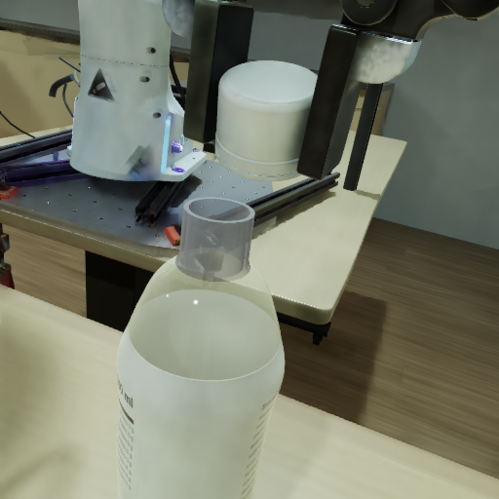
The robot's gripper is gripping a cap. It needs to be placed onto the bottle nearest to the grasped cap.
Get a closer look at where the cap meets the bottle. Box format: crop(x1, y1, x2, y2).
crop(80, 20, 390, 330)
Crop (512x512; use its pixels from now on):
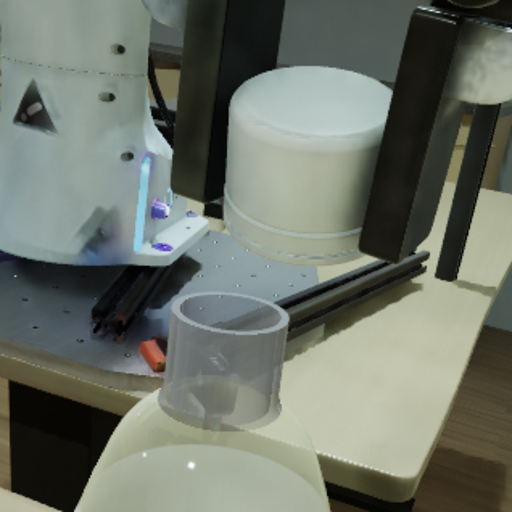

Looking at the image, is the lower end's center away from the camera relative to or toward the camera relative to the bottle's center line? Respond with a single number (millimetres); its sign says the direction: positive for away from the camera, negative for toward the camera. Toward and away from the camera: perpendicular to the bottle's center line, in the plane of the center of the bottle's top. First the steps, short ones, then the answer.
Lower end at [307, 218], bottle at [231, 311]
Gap along the axis ≈ 22.9 mm
Pushed straight on, it lands at [290, 330]
Its miss has a component of 11.2 px toward the camera
Scale that way ≈ 1.73 px/mm
Offset = 11.2 / 1.73 = 6.5 mm
Answer: -6.5

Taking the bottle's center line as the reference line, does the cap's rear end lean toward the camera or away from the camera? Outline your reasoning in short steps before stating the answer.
If it were straight, the cap would be seen about 77° from end-on
It's seen about 57° from end-on
Its rear end leans 77 - 57 = 20° toward the camera, so its lower end points away from the camera
Answer: Toward

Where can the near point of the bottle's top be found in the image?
[226, 333]

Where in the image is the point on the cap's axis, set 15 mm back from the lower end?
[313, 145]

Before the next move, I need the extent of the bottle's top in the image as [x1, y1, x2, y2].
[171, 291, 289, 334]

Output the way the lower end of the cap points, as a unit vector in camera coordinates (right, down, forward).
[-0.04, 0.70, 0.71]

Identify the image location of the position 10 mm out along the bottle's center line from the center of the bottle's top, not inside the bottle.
[236, 265]

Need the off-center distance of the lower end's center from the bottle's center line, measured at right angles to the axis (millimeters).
14.1
